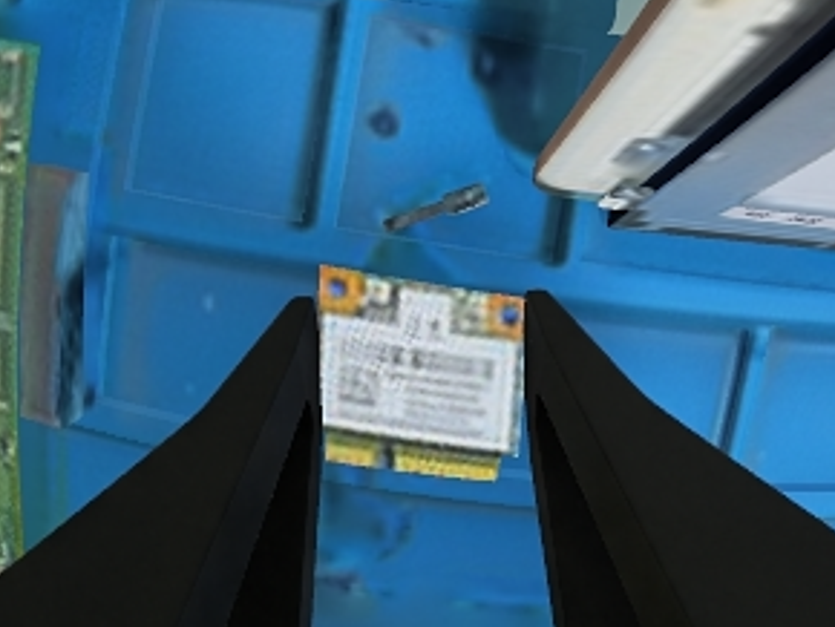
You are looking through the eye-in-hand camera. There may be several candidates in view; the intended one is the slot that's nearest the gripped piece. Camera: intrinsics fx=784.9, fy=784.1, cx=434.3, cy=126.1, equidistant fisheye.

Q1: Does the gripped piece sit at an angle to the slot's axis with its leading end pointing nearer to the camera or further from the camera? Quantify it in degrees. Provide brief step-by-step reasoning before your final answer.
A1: If it were straight, the gripped piece would be seen about 15° from end-on
It's seen about 6° from end-on
Its tail end leans 15 - 6 = 9° nearer to the camera, so its leading end points further from the camera
=> 9° further

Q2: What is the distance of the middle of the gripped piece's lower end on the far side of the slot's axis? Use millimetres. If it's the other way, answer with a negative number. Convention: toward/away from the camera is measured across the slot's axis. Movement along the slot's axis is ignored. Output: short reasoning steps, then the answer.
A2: Leading end at (417, 374), slot at (419, 381)
Gap along the axis ≈ 9.2 mm
Pushed straight in, it lands at (418, 359)
Its miss has a component of 22.1 px nearer to the camera
Scale that way ≈ 5.88 px/mm
Offset = 22.1 / 5.88 = 3.8 mm
=> -3.8

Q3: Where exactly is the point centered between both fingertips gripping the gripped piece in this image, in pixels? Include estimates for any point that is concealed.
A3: (420, 324)

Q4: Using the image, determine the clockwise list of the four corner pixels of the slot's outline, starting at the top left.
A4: (110, 234), (750, 329), (714, 491), (95, 403)

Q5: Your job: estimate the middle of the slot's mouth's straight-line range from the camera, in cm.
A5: 12.9 cm

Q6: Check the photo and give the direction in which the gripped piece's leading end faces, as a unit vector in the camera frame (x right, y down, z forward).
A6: [-0.01, 0.21, 0.98]
